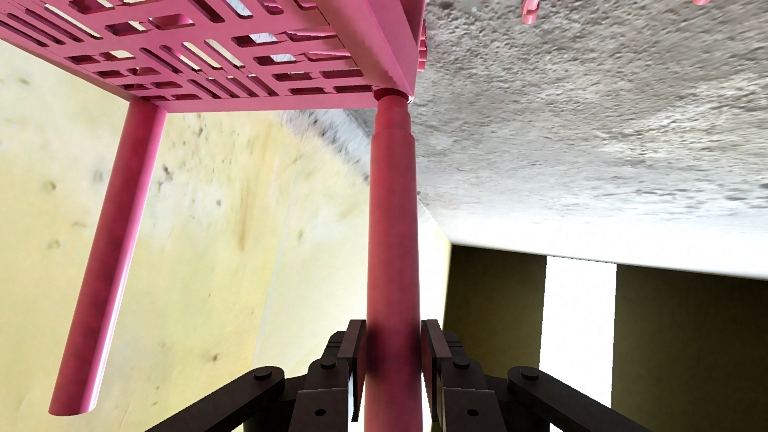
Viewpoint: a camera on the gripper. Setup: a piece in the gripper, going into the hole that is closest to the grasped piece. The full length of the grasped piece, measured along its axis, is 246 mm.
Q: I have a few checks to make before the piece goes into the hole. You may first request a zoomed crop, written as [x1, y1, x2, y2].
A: [300, 50, 470, 220]
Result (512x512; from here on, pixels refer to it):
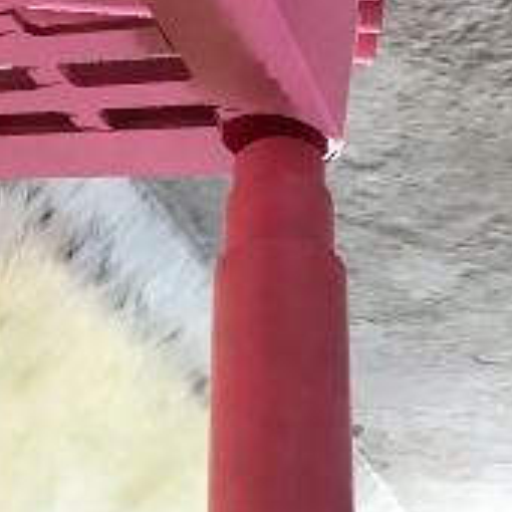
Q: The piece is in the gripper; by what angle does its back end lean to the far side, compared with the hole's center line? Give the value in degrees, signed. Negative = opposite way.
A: -14
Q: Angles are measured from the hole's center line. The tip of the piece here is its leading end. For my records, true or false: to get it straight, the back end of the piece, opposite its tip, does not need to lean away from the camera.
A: False
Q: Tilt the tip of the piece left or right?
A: Right
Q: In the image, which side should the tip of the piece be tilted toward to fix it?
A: Right
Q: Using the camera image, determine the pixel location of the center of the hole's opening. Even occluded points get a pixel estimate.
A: (274, 141)
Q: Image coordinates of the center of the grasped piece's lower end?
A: (279, 168)
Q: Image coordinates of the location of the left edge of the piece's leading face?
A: (232, 166)
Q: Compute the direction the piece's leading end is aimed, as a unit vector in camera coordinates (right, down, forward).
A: [0.01, -0.93, 0.37]
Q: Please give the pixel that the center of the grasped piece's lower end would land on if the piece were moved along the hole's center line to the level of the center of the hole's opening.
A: (283, 142)
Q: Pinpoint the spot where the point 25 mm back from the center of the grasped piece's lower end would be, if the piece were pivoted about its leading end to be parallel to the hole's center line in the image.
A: (261, 292)
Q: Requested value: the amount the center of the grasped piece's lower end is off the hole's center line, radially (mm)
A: 1.7
